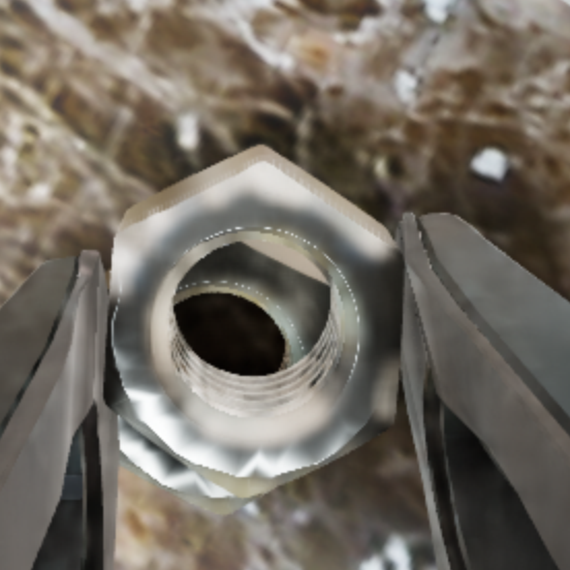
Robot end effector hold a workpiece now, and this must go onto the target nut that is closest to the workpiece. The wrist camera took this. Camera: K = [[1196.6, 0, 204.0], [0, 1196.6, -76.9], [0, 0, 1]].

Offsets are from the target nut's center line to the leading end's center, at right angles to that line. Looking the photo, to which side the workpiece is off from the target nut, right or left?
Right
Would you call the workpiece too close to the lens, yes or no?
Yes
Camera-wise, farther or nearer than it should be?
Nearer
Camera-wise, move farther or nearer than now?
Farther
